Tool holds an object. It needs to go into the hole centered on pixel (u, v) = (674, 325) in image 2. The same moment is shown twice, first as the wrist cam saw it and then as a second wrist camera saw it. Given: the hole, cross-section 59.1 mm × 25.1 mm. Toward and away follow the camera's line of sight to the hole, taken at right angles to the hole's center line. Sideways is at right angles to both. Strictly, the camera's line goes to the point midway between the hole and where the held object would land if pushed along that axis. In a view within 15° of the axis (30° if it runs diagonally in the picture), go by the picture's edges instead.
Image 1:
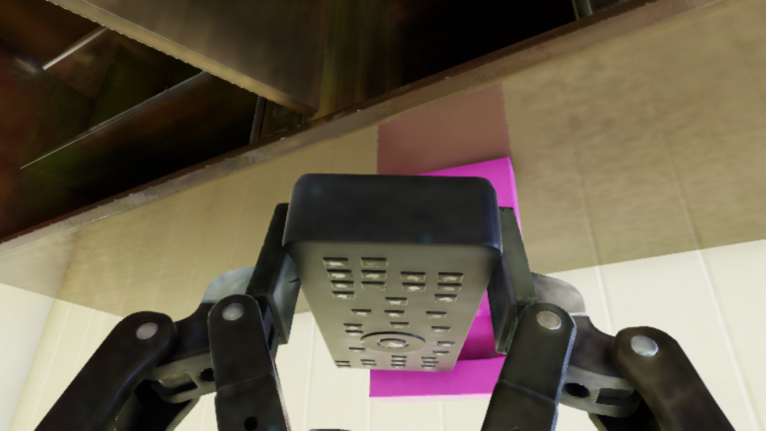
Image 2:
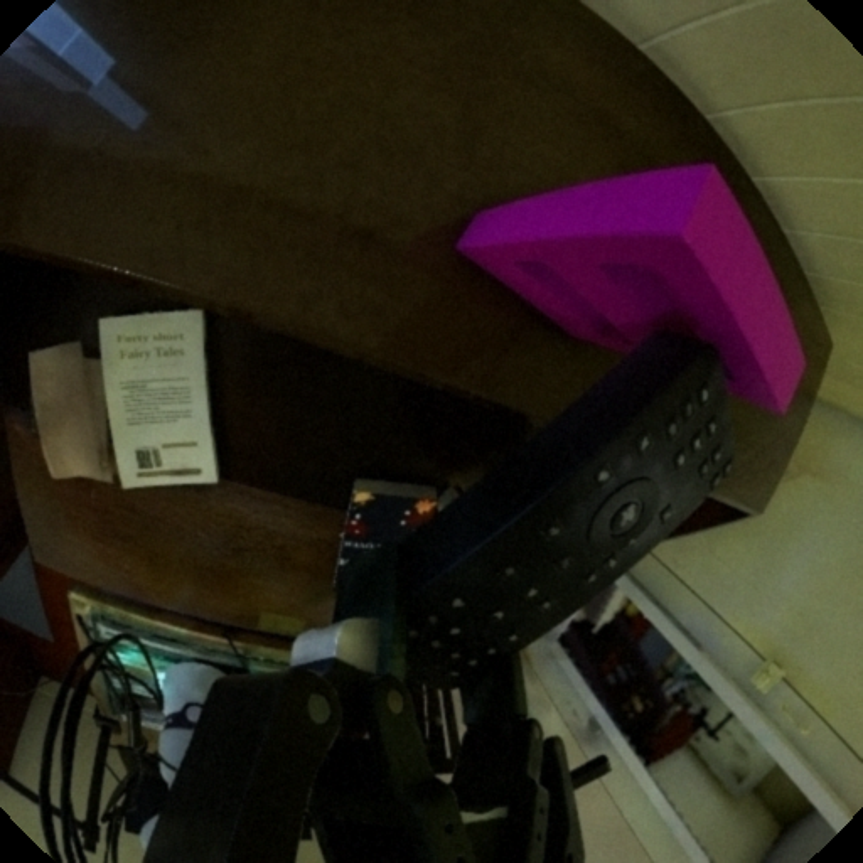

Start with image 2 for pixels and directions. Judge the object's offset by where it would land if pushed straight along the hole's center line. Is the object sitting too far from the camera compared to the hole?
Yes

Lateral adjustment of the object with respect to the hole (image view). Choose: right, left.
Left

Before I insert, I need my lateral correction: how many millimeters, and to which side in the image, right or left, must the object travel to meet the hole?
20.5 mm, left

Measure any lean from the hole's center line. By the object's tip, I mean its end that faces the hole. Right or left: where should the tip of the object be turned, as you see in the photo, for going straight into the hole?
left

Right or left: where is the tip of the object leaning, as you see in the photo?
right

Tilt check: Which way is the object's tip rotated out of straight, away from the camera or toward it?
The tip is rotated 14.6° away from the camera.

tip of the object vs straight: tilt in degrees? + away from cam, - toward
+14.6°

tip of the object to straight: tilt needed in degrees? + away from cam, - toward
-14.6°
